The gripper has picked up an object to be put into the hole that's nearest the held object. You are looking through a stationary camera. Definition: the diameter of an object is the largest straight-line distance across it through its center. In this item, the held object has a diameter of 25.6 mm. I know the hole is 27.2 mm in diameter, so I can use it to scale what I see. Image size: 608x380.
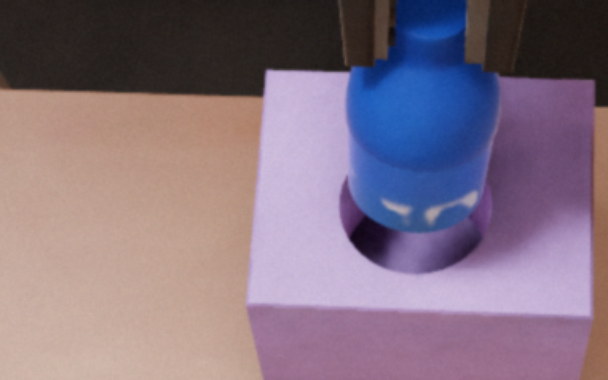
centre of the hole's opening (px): (415, 204)
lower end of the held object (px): (415, 183)
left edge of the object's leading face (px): (347, 181)
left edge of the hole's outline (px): (339, 205)
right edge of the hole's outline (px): (492, 203)
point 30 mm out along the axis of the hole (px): (414, 123)
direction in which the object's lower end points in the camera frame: [-0.03, 0.60, 0.80]
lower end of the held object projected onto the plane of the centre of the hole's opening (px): (415, 204)
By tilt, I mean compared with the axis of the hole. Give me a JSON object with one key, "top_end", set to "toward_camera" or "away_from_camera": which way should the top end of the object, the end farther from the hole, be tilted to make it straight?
{"top_end": "toward_camera"}
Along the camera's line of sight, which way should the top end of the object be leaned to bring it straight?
Toward the camera
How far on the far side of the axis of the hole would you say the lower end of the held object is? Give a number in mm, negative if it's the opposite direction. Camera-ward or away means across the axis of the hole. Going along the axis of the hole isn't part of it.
-0.1
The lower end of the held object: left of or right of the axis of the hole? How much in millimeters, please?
right, 0.1 mm
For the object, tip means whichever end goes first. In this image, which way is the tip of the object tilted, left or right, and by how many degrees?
Left, 4 degrees
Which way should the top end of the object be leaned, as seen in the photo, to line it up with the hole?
Left
